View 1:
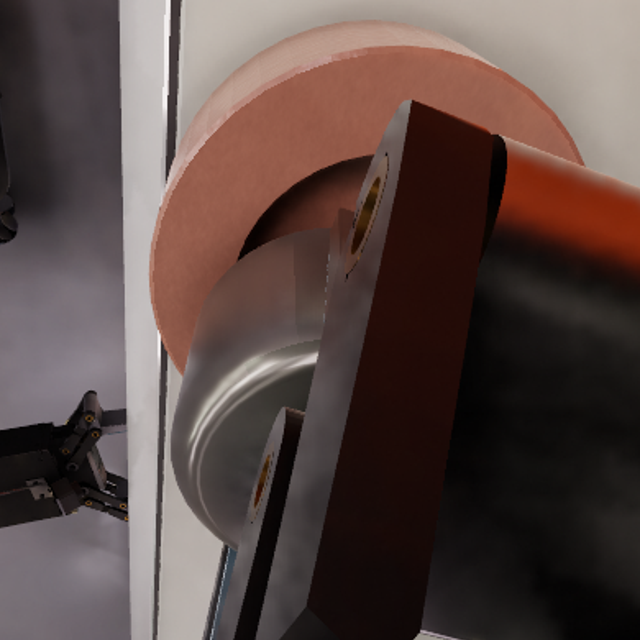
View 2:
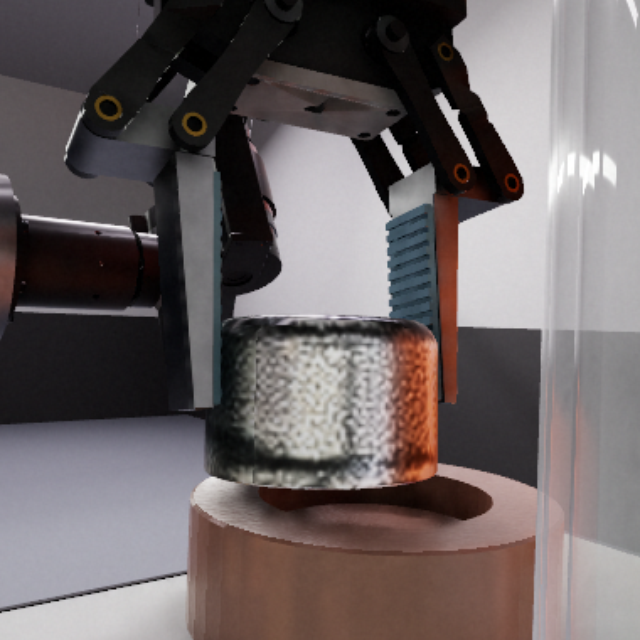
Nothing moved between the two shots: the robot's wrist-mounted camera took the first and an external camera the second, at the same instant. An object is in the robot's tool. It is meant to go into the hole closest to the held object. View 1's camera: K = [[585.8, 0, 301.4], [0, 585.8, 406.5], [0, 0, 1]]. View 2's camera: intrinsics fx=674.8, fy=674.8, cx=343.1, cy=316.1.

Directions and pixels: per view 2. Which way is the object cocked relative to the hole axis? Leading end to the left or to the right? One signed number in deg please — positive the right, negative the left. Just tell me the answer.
1

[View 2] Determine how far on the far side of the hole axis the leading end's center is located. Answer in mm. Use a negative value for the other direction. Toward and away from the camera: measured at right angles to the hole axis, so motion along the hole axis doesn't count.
-2

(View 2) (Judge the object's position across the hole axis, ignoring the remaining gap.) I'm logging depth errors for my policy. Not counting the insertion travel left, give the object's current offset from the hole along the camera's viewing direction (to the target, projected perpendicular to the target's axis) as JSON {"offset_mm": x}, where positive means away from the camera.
{"offset_mm": -2}

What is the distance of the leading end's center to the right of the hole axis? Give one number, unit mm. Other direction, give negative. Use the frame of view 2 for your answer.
-15

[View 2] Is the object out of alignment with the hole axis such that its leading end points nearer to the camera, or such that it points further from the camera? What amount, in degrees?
nearer, 3°

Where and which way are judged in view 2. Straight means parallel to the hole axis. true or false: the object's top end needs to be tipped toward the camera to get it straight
true
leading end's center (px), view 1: (330, 358)
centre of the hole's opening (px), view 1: (373, 300)
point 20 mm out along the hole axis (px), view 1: (389, 349)
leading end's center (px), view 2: (321, 468)
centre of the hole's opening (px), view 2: (374, 492)
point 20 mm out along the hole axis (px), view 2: (377, 420)
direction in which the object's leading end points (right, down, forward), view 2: [-0.01, 1.00, -0.07]
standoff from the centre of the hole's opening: 6 mm
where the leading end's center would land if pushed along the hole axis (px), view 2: (320, 491)
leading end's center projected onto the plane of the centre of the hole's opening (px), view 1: (328, 343)
